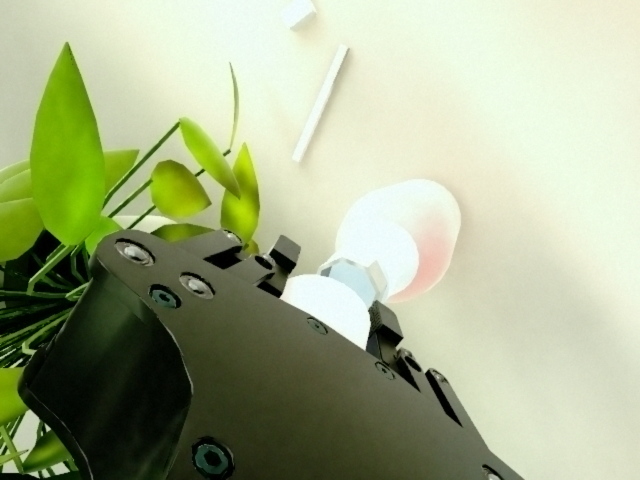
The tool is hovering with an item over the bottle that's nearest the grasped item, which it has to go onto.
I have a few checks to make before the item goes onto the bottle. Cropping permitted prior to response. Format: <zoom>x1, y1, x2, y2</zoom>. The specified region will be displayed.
<zoom>220, 230, 400, 410</zoom>
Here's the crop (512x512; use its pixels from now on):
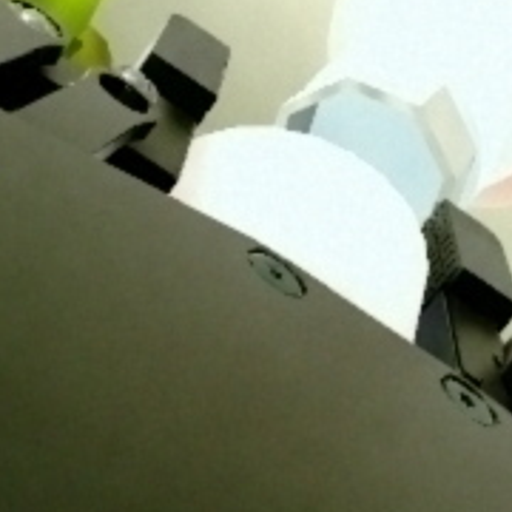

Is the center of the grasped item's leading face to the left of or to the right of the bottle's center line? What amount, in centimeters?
left, 0.01 cm

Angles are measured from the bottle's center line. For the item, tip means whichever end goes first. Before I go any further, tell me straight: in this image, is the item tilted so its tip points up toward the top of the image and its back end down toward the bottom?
Yes

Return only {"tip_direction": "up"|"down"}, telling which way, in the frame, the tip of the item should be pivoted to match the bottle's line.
{"tip_direction": "down"}
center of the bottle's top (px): [354, 177]
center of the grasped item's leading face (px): [281, 248]
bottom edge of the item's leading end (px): [293, 355]
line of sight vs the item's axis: 44°
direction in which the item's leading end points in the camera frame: [0.24, -0.51, 0.83]
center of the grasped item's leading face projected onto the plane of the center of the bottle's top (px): [353, 176]
